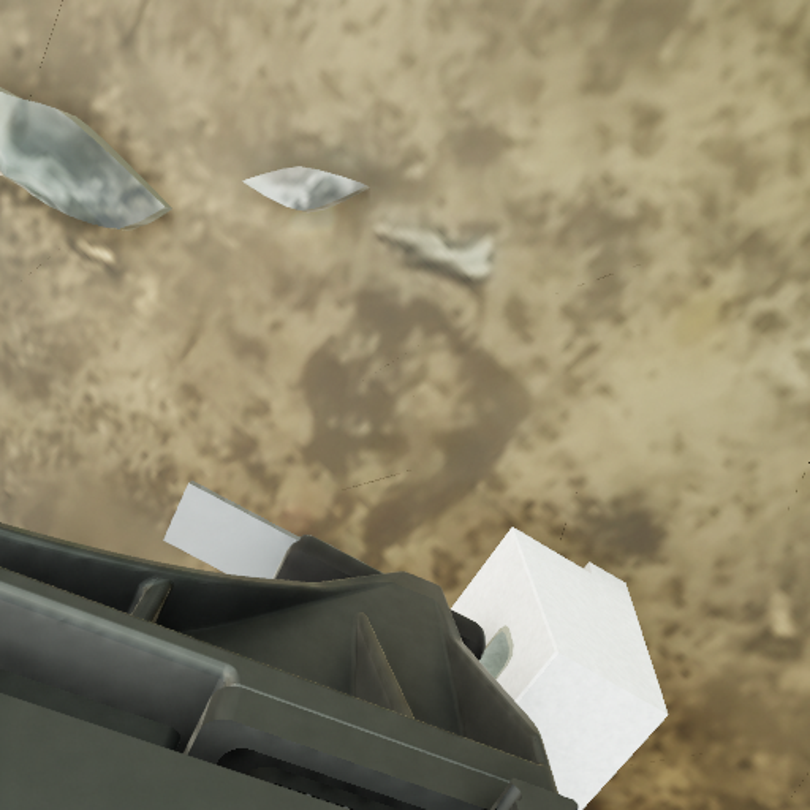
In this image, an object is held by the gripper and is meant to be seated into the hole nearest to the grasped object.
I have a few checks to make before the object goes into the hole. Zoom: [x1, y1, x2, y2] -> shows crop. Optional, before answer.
[270, 410, 620, 760]
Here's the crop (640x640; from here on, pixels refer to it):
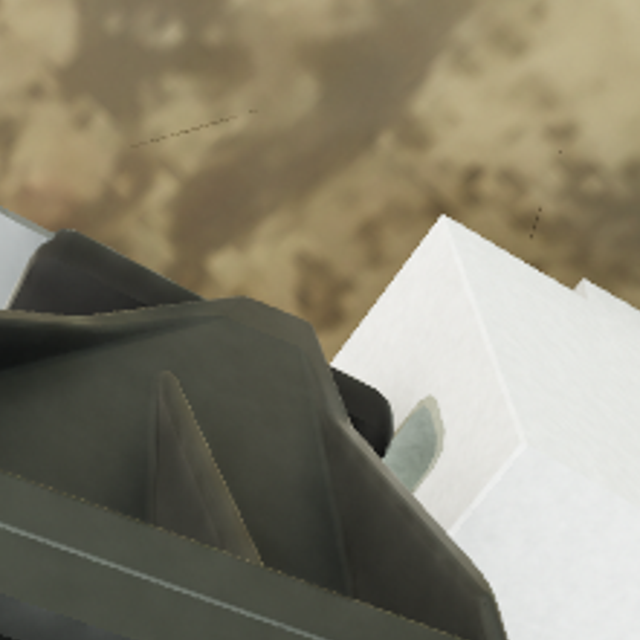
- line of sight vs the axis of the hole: 64.3°
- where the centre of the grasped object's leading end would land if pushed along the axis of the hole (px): (380, 475)
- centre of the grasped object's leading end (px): (369, 469)
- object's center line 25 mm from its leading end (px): (212, 386)
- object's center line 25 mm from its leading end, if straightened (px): (218, 387)
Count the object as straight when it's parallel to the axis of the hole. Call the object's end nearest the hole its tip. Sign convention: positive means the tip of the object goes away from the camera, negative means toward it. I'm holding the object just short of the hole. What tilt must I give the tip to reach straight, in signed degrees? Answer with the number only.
9.4
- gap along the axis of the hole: 1.8 mm
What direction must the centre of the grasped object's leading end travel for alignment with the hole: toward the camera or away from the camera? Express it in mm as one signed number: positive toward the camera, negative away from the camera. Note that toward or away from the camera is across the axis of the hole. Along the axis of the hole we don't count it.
3.2
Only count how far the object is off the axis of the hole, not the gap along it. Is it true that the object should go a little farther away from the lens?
No
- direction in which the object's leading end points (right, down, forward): [0.88, 0.47, -0.01]
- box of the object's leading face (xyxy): [339, 409, 400, 531]
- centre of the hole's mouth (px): (390, 478)
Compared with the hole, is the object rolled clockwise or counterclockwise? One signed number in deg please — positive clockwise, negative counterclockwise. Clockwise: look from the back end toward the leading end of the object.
0.6
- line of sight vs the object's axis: 74.7°
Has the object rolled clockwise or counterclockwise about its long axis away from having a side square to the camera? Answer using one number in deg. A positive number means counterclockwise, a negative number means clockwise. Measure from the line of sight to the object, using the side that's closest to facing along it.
-32.1
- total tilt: 9.4°
